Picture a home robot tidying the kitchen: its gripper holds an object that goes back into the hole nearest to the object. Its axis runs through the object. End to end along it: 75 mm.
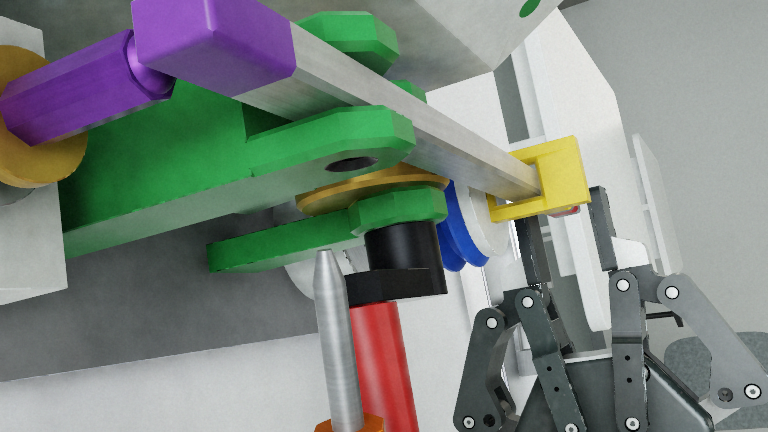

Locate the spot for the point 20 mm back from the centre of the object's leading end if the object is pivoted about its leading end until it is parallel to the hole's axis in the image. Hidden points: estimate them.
(341, 362)

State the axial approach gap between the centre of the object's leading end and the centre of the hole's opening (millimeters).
16.5

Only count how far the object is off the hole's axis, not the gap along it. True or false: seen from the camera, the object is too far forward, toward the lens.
True

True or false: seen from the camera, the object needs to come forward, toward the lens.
False

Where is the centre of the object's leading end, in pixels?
(324, 249)

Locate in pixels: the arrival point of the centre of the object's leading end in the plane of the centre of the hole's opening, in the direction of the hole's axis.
(310, 161)

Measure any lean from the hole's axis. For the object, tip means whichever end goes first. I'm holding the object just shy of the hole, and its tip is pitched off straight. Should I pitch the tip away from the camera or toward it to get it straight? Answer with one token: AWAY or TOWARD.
AWAY

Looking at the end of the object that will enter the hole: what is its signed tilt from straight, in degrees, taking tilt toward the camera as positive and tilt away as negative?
15°

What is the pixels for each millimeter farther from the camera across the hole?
1.3

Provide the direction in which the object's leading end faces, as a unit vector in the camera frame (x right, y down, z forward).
[-0.13, -0.99, -0.10]
